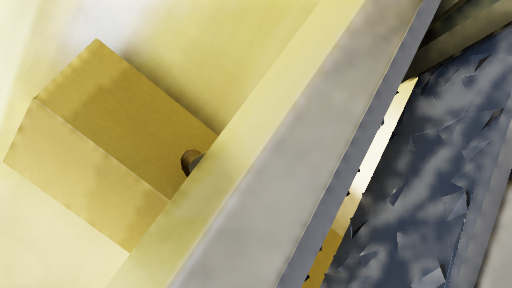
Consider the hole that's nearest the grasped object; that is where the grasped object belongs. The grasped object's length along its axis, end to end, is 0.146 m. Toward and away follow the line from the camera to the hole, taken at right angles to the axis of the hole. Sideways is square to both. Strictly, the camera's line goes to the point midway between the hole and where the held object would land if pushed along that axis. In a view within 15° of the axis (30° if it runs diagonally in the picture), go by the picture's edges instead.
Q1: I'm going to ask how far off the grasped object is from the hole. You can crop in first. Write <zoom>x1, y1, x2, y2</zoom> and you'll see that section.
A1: <zoom>120, 110, 250, 240</zoom>
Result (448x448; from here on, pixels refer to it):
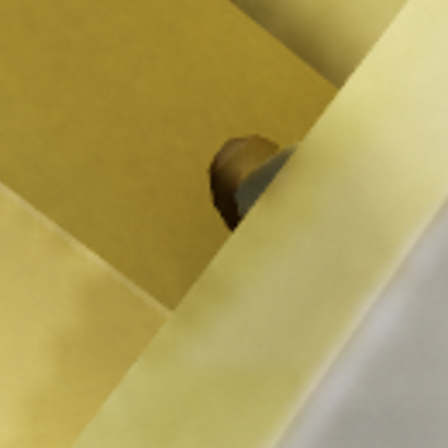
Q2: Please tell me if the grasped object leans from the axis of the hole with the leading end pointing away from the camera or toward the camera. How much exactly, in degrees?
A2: away, 1 degree
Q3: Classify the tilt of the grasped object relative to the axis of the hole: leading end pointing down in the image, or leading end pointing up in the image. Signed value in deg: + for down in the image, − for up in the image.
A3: 0
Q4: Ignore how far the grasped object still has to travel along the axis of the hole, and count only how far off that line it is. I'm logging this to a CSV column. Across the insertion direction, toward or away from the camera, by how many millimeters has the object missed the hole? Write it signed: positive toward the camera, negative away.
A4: 3
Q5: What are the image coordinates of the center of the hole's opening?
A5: (296, 218)
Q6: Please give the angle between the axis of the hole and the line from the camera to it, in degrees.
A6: 36 degrees
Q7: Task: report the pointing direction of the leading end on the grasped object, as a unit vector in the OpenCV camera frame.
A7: [-0.52, 0.39, 0.76]
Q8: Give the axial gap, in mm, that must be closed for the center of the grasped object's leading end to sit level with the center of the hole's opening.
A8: 3 mm
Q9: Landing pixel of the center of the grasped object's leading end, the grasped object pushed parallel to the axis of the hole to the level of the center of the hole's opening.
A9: (288, 259)
